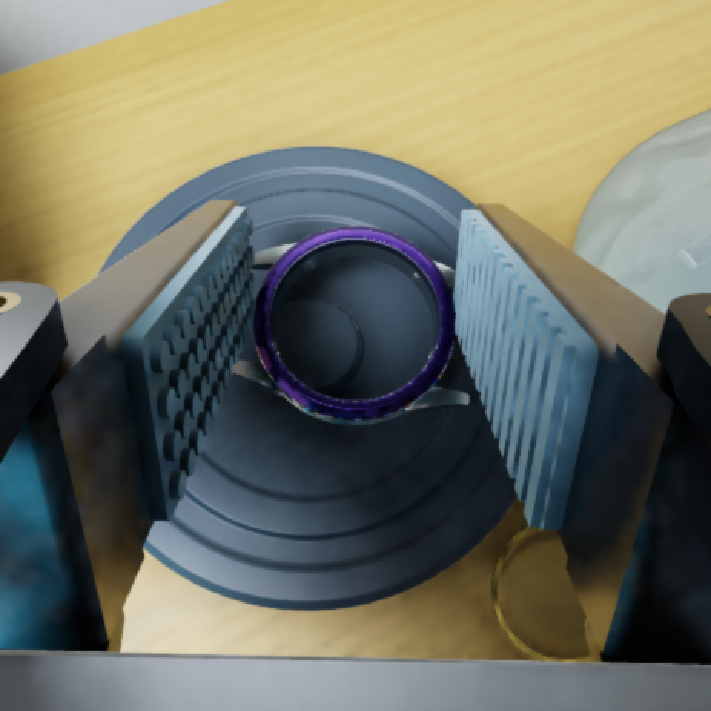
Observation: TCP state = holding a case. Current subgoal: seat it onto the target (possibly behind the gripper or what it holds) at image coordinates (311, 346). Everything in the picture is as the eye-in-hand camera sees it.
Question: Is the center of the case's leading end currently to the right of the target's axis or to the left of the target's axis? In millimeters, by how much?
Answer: right, 9.6 mm
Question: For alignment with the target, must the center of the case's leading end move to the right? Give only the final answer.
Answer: no
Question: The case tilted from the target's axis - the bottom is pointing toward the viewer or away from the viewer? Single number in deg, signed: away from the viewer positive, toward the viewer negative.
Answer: 3
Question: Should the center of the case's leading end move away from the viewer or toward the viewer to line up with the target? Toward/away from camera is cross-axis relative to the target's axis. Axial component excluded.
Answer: away
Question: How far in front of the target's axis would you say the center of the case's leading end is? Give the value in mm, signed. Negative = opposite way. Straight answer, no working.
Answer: 3.1
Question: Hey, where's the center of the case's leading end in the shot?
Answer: (354,331)
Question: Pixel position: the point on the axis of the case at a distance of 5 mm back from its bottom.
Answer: (354,323)
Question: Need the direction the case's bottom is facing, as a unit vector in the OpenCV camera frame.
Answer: [0.01, 0.26, 0.97]
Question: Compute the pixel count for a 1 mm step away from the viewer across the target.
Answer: 4.1
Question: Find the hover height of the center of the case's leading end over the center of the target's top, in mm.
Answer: 17.2 mm
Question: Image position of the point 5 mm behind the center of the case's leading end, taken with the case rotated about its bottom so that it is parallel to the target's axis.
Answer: (354,322)
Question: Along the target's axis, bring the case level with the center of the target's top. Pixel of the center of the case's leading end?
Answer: (353,356)
